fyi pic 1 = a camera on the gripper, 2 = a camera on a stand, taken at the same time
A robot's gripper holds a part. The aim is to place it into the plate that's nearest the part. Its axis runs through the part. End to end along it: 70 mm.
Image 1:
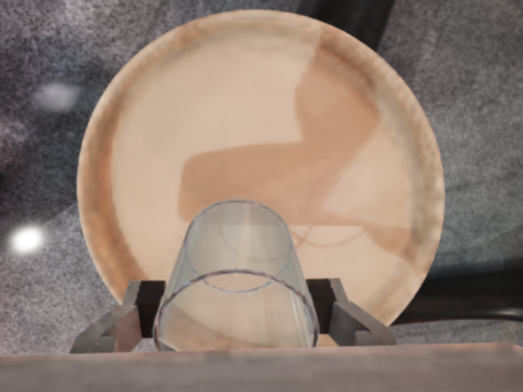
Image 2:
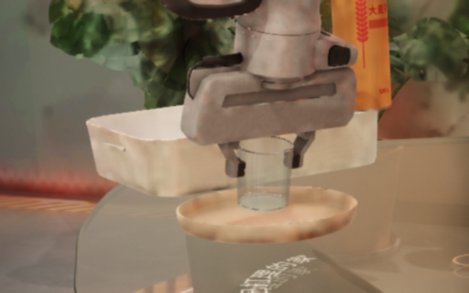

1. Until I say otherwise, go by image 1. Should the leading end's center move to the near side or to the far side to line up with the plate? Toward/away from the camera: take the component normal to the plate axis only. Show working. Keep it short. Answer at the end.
Image 1: leading end at [238, 244], plate at [265, 212]
Image 2: leading end at [262, 205], plate at [265, 205]
Let g be the gap along the axis, d the offset away from image 1's camera, and s the offset to the right in image 1
s ≈ -15.7 mm
In image 1 it looks 13.6 mm out along the axis: 0.28 g + 0.95 d + 0.12 s = 13.6
In image 2 it looks 0.2 mm out along the axis: 0.97 g - 0.18 d + 0.14 s = 0.2
Solving: g = 5.2 mm, d = 14.8 mm
Final answer: near side
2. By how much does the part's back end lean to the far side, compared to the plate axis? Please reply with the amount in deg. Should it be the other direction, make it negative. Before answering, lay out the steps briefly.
Leading end at [238, 244]
50 mm back along its center line: [237, 304]
If it were straight, that would be at [237, 286]
The difference has a component of 18.4 px to the far side
At about 2.21 px/mm, that's 18.4 / 2.21 = 8.3 mm
Its back end leans asin(8.3 / 50) = 10° that way, so its leading end points to the near side
Final answer: 10
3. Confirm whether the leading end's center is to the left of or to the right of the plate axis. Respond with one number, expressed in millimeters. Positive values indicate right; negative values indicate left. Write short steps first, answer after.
Leading end at [238, 244], plate at [265, 212]
Gap along the axis ≈ 5.1 mm
Pushed straight in, it lands at [238, 240]
Its miss has a component of 29.3 px left
Scale that way ≈ 1.86 px/mm
Offset = 29.3 / 1.86 = 15.8 mm
Final answer: -15.8
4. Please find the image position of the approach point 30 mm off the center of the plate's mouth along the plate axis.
[269, 229]
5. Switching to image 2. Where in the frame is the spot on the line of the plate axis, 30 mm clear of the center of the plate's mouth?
[264, 178]
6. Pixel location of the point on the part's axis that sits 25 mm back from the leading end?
[263, 183]
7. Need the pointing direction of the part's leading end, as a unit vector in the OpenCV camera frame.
[-0.03, 0.95, 0.32]
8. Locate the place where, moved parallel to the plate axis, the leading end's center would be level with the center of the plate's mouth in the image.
[263, 209]
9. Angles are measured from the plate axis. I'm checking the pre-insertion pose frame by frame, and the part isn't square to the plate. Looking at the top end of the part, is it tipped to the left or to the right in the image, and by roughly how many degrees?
To the right, about 5°
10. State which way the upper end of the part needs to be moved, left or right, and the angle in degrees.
Left, 5 degrees
